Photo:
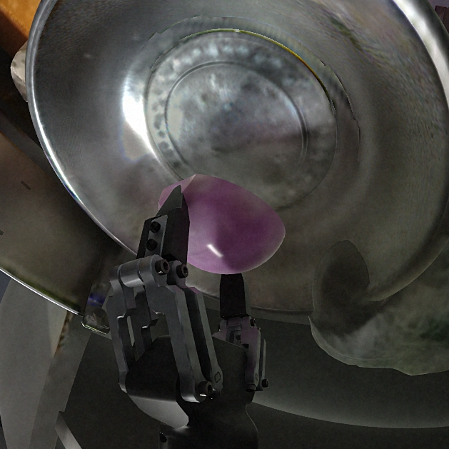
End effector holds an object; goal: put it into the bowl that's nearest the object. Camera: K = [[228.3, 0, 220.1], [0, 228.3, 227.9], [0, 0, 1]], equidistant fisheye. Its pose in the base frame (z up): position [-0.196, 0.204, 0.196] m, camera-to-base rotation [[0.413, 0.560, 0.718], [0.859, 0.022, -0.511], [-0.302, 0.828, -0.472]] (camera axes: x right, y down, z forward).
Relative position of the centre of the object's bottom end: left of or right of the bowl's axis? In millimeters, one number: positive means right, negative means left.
+35.8
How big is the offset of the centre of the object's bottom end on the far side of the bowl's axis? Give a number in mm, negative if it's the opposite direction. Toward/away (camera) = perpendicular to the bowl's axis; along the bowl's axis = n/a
+8.0
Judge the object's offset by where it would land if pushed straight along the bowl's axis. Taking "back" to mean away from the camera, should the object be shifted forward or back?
forward
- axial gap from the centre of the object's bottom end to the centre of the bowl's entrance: 12.4 mm
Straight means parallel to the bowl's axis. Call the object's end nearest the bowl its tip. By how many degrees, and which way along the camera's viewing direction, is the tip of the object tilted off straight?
5.8° toward the camera
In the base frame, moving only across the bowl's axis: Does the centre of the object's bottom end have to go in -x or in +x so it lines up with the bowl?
-x
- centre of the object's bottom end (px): x=220, y=217
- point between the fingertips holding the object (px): x=208, y=217
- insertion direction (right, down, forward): [0.30, -0.83, 0.47]
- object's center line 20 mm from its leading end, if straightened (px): x=211, y=241
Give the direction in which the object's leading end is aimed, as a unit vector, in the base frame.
[0.00, 0.14, -0.99]
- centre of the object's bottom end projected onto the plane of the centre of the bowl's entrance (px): x=225, y=203
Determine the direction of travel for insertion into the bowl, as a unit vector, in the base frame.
[0.00, 0.00, -1.00]
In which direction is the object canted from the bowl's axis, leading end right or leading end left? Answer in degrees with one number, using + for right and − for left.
+5.8
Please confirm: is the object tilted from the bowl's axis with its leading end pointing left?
no
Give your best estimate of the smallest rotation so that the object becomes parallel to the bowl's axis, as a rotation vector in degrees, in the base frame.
[-8, 0, 0]
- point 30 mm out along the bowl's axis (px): x=165, y=211
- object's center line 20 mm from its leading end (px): x=208, y=240
